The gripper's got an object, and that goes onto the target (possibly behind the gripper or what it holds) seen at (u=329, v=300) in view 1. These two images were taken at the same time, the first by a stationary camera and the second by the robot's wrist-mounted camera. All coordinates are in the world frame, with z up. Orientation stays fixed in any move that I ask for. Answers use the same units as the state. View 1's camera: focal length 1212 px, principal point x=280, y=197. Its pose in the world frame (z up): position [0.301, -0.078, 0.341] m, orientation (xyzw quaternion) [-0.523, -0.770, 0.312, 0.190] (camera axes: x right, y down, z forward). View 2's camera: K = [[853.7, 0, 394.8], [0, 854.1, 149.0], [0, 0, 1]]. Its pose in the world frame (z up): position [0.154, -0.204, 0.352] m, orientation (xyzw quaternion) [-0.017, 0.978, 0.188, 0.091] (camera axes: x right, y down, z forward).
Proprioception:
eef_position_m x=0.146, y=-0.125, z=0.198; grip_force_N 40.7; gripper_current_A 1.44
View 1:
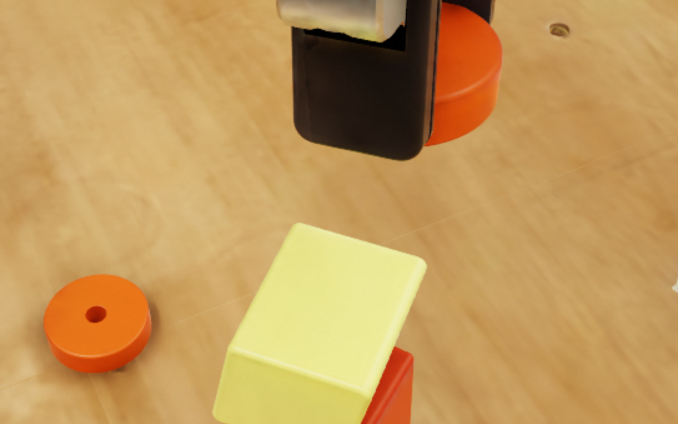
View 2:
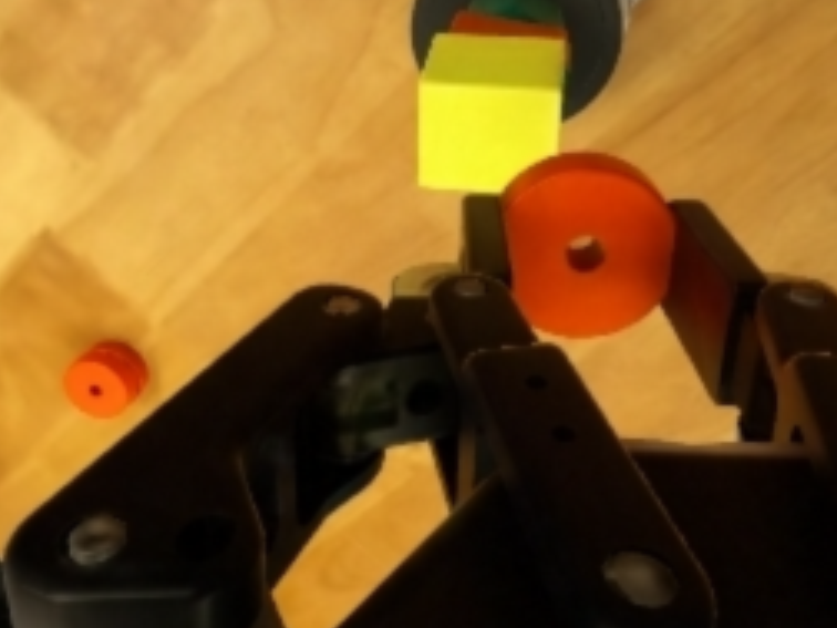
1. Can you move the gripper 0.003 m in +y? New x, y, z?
x=0.146, y=-0.122, z=0.198
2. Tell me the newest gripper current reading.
1.44 A
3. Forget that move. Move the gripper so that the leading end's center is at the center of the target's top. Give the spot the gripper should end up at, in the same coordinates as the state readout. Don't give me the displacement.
x=0.167, y=-0.129, z=0.161
